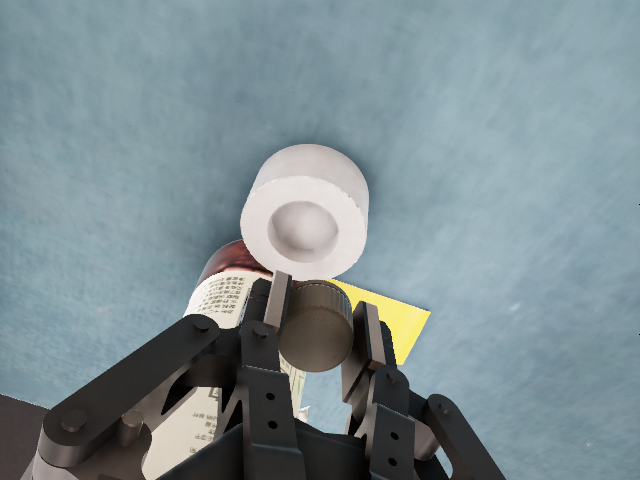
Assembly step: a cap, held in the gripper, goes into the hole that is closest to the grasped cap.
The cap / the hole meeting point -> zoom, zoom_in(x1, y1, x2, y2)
zoom_in(200, 140, 450, 390)
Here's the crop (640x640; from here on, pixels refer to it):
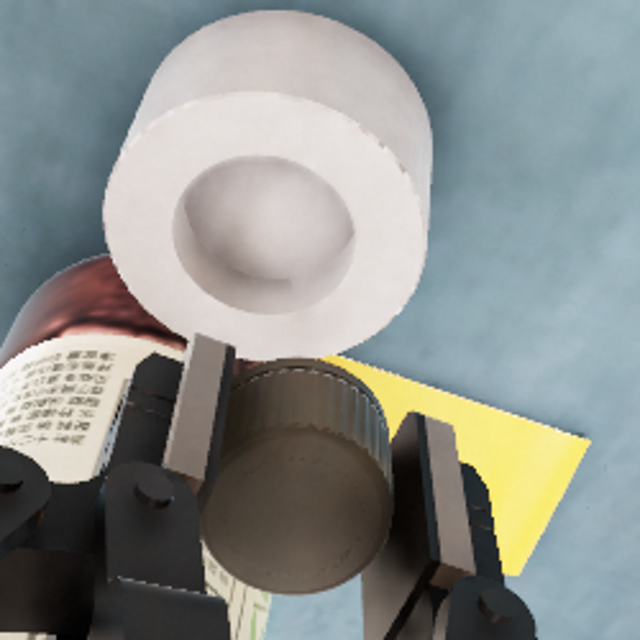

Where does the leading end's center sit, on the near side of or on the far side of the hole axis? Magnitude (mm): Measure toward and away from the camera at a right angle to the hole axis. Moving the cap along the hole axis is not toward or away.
15 mm to the far side

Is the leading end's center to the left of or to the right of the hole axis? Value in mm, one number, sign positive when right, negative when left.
12

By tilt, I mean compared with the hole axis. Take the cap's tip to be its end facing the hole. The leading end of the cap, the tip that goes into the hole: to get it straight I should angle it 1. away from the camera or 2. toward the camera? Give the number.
2

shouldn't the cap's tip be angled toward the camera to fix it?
yes

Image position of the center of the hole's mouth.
x=263, y=238

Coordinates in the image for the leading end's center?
x=296, y=442

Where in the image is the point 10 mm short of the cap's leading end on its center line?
x=294, y=478

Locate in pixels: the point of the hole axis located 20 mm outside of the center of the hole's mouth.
x=246, y=309

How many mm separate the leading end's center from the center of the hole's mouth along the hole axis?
31 mm

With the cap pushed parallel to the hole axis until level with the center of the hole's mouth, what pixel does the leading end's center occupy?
x=315, y=321
